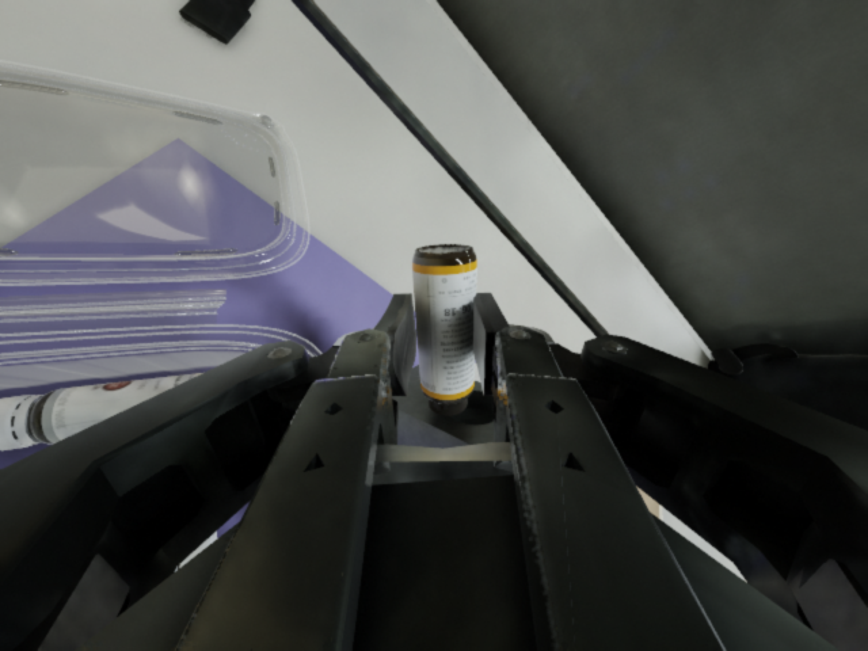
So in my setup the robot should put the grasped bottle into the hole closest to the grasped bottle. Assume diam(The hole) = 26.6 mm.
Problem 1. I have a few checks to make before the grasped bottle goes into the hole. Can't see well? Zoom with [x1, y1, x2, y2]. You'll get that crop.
[300, 190, 550, 440]
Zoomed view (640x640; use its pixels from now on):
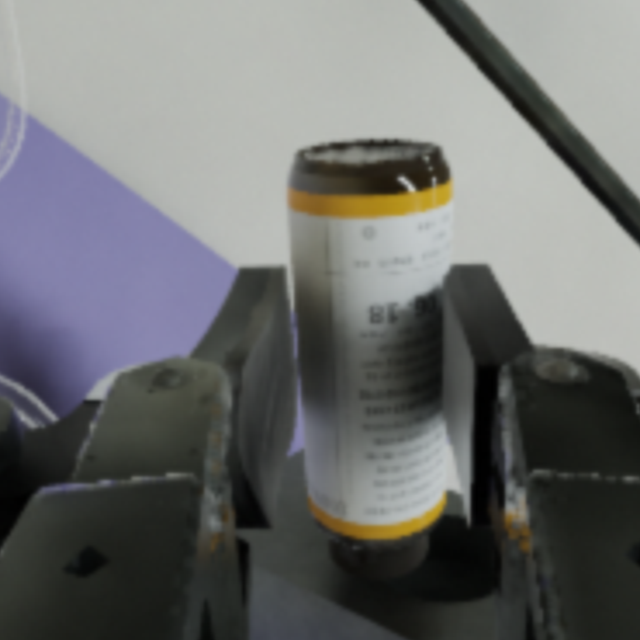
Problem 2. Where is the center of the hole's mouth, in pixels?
(442, 554)
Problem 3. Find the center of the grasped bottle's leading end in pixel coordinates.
(377, 544)
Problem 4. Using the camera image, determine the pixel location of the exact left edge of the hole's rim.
(370, 553)
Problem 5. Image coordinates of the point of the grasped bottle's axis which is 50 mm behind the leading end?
(371, 283)
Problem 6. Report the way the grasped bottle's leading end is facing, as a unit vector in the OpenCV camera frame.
[0.04, 0.91, 0.41]
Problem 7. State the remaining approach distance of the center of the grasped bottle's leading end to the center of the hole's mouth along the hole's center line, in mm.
3.0 mm
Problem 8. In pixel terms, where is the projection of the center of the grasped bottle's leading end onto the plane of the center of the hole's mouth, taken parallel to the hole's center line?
(378, 558)
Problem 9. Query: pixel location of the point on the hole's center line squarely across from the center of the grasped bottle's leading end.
(442, 540)
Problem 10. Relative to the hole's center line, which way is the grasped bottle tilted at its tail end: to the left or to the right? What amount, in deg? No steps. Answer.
right, 0.4°
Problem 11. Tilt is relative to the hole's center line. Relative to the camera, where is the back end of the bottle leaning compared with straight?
Toward the camera
